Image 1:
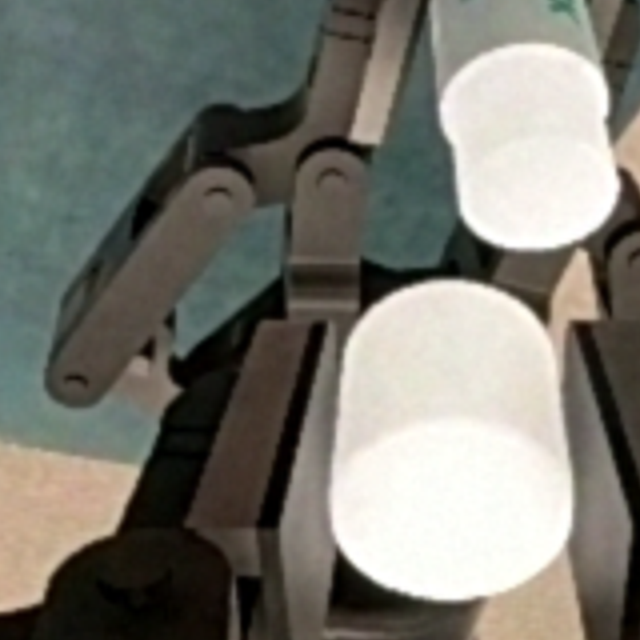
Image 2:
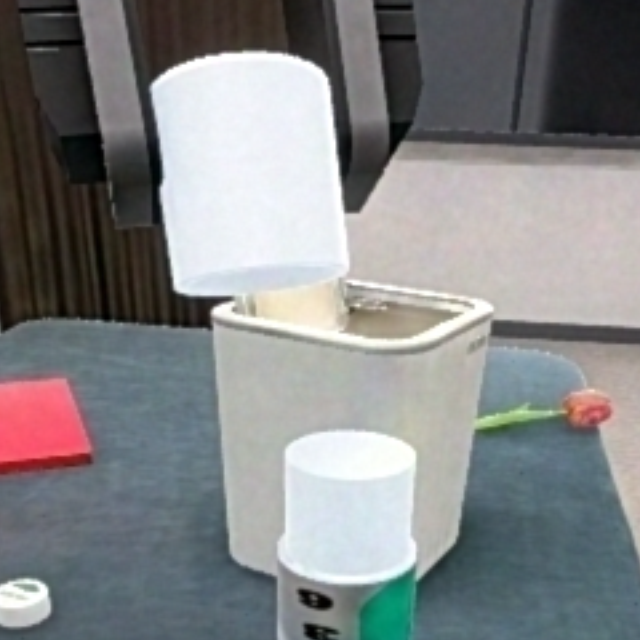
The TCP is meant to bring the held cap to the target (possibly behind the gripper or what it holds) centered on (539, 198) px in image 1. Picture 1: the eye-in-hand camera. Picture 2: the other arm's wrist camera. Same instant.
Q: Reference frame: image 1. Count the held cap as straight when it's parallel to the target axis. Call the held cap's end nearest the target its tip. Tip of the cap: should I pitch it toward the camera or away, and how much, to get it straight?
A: Toward, 20°
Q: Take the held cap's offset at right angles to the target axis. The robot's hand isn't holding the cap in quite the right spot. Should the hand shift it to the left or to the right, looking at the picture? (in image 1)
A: It should shift it to the right.
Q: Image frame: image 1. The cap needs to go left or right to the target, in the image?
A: Right
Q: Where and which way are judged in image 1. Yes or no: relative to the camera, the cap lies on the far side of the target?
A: No
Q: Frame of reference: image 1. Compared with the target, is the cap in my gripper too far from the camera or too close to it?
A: It's too close to the camera.
